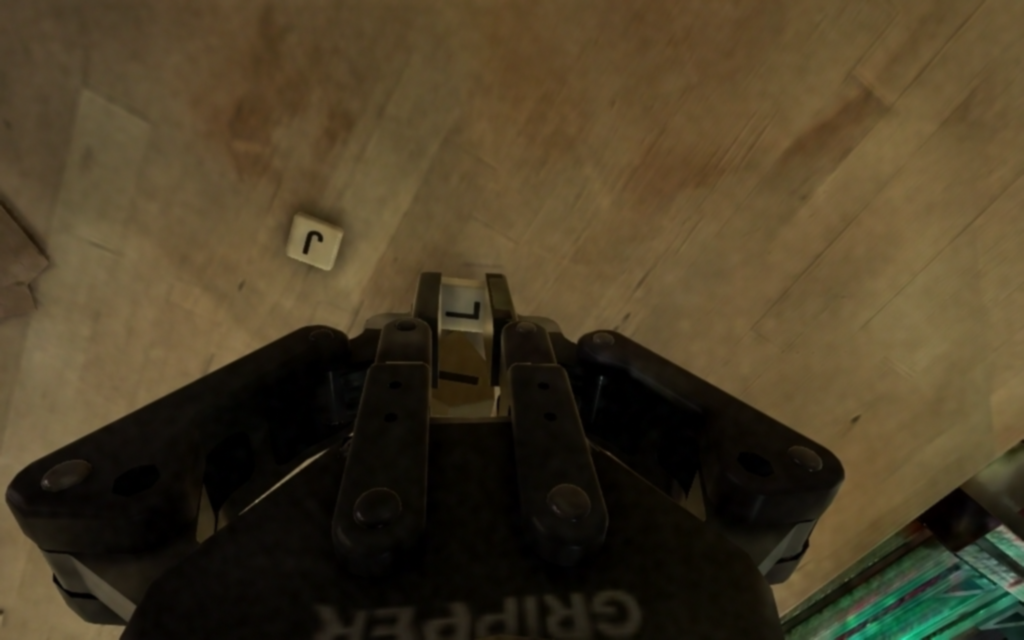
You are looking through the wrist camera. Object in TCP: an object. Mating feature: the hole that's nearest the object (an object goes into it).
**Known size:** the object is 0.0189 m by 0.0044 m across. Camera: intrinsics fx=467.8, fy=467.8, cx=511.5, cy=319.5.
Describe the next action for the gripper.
Swing the object's tail end 8° right and 11° away from the camera, pivoting on its leading end. Roll it 3° counterclockwise, as seen from its tail end. Move the object 4.8 mm away from the camera. Then slide it straight in.
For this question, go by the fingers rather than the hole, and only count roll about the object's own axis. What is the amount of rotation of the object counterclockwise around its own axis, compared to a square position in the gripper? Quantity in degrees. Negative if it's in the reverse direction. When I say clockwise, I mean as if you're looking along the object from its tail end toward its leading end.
-7
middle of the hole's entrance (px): (452, 376)
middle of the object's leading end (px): (463, 328)
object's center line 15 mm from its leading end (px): (464, 292)
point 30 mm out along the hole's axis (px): (467, 307)
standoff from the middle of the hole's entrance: 24.0 mm
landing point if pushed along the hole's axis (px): (451, 383)
